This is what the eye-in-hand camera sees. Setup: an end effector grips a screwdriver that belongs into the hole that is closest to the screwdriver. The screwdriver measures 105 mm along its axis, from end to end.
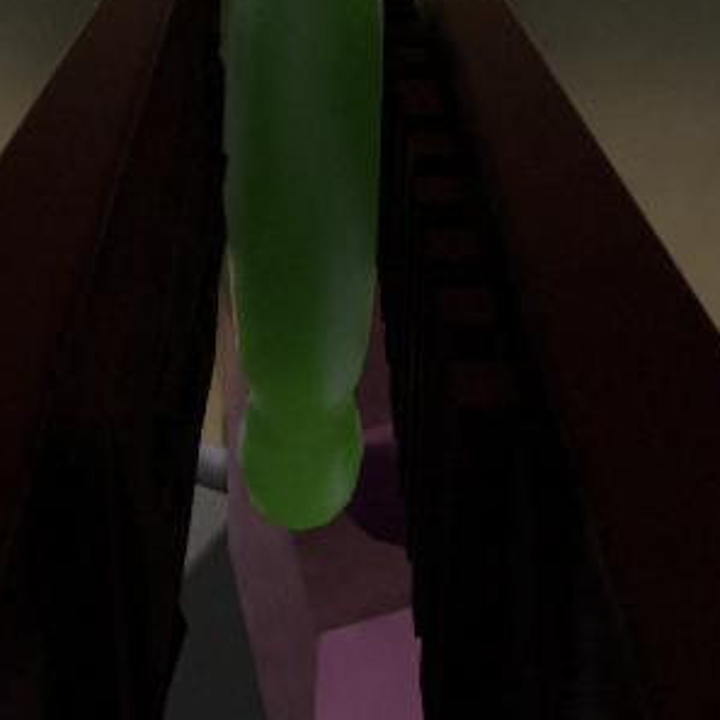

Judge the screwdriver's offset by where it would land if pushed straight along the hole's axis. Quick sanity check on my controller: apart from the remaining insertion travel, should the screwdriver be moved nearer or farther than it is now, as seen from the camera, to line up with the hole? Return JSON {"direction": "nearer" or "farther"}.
{"direction": "farther"}
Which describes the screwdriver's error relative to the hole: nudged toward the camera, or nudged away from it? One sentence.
It's nudged toward the camera.
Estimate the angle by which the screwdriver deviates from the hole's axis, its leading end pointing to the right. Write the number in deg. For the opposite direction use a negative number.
+0.9
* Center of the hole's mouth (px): [403, 481]
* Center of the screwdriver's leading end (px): [300, 483]
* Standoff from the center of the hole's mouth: 10 mm
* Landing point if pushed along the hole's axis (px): [297, 555]
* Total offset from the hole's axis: 12 mm
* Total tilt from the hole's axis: 0.9°
